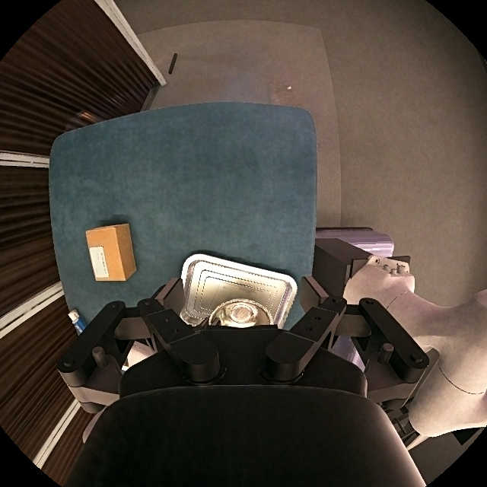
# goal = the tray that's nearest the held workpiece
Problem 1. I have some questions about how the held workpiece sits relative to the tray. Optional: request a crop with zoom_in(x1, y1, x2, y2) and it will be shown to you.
zoom_in(140, 180, 360, 400)
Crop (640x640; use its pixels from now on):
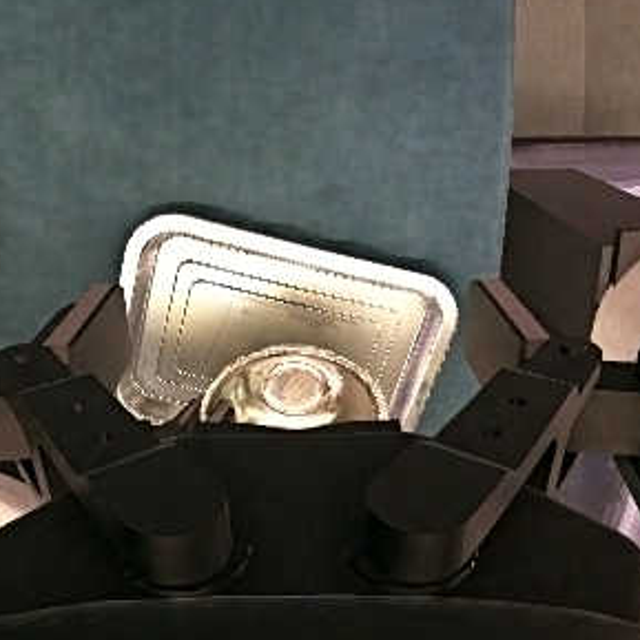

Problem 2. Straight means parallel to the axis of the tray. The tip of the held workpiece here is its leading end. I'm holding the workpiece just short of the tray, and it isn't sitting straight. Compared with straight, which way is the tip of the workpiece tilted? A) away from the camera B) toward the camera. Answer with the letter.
B

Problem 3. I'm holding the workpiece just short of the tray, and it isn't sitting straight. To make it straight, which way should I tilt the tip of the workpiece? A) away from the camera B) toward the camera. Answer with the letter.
A

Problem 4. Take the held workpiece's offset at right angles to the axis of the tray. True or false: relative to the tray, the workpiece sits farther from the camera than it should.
True

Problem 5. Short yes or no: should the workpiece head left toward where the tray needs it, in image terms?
Yes

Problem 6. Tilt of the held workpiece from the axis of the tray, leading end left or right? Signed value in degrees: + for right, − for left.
3

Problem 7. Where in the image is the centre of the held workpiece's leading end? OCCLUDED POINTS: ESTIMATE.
(295, 388)

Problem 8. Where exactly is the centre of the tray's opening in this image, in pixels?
(275, 360)

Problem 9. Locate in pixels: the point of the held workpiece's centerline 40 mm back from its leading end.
(293, 421)

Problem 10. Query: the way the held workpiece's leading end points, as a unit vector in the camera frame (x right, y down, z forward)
[0.01, -0.30, 0.95]

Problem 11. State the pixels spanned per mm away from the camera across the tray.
1.2

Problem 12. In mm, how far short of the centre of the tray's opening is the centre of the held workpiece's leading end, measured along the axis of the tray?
Hard to tell from this far: roughly 0 to 22 mm. A closer look would settle it.

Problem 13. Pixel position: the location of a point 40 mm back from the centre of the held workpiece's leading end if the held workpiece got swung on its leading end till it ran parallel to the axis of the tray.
(296, 417)

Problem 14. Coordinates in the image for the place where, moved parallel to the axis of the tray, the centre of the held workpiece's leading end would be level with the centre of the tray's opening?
(294, 385)

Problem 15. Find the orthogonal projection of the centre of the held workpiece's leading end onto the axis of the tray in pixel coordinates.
(275, 362)
